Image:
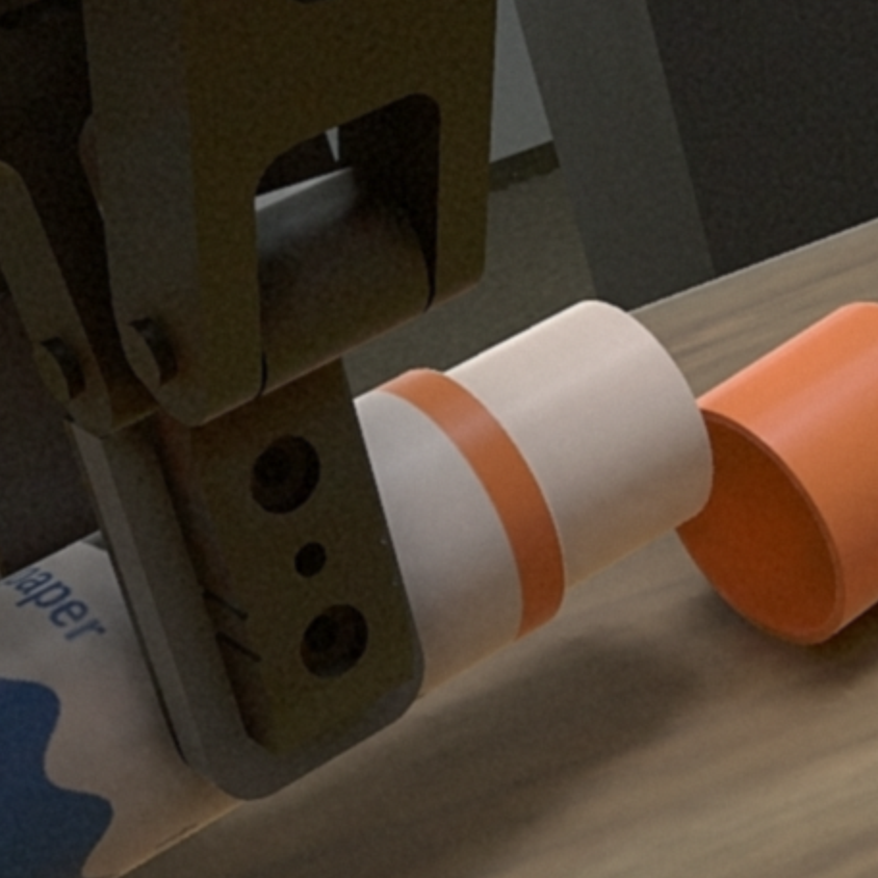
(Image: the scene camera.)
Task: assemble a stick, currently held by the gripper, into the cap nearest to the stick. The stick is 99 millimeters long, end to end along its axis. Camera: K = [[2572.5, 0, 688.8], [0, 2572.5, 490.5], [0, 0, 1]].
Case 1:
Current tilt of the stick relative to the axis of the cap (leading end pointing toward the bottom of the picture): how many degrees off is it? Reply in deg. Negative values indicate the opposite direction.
3

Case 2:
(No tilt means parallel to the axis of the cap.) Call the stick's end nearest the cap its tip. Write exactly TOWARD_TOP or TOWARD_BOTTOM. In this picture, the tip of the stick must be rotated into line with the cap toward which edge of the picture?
TOWARD_TOP

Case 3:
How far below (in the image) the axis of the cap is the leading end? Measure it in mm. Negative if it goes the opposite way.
-16.4

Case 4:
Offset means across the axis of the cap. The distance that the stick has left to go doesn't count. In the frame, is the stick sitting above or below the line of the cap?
Above
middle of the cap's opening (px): (747, 528)
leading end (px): (633, 411)
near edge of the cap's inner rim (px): (802, 495)
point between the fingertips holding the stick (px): (198, 617)
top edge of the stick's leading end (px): (571, 307)
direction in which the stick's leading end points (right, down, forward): [0.75, -0.44, 0.49]
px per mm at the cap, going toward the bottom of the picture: 9.8
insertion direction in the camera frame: [0.73, -0.49, 0.48]
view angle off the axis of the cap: 61°
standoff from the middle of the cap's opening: 3.4 mm
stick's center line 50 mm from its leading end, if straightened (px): (234, 669)
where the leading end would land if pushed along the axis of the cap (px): (657, 395)
